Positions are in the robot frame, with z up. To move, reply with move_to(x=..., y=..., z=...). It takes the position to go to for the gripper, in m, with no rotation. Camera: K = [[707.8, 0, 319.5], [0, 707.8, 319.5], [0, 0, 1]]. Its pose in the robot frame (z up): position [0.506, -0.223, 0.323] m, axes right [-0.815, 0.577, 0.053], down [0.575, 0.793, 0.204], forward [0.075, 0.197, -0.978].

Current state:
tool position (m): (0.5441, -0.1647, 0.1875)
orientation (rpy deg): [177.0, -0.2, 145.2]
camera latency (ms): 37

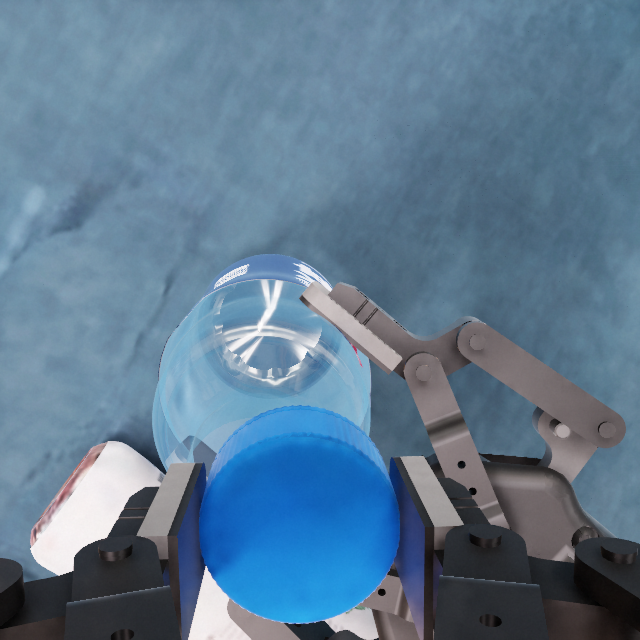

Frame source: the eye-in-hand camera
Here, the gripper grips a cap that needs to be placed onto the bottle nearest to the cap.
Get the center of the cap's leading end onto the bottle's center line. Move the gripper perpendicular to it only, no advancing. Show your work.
Now at (0.5441, -0.1647, 0.1875)
Move by (0.0081, -0.0051, 0.0000)
x: 0.5441 + 0.0081 = 0.5522
y: -0.1647 - 0.0051 = -0.1698
z: 0.1875 + 0.0000 = 0.1875
So: move_to(x=0.5522, y=-0.1698, z=0.1875)
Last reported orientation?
[177.0, -0.2, 145.2]
